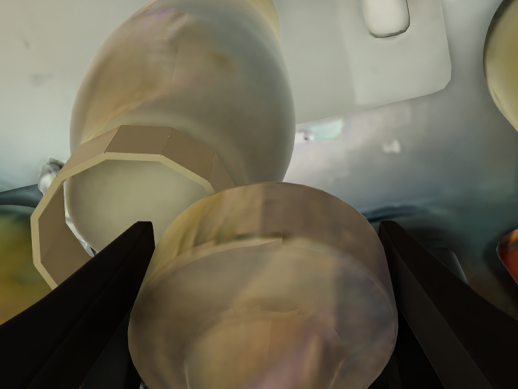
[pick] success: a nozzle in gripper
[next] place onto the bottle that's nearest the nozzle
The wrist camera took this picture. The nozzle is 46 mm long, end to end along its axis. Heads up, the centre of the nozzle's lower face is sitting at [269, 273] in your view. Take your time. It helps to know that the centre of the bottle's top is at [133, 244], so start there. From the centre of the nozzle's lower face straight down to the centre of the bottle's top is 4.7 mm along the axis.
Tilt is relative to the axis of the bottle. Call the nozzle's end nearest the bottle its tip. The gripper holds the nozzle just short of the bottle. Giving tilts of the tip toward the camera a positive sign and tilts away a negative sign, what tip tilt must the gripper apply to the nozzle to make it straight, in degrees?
-5°
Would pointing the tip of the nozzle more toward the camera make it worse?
Yes
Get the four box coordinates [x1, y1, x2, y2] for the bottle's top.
[30, 151, 234, 327]
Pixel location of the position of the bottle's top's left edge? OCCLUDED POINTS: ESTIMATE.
[29, 230]
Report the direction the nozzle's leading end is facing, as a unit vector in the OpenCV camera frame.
[-0.05, -0.36, 0.93]
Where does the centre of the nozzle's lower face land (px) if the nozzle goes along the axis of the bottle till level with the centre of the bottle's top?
[268, 258]
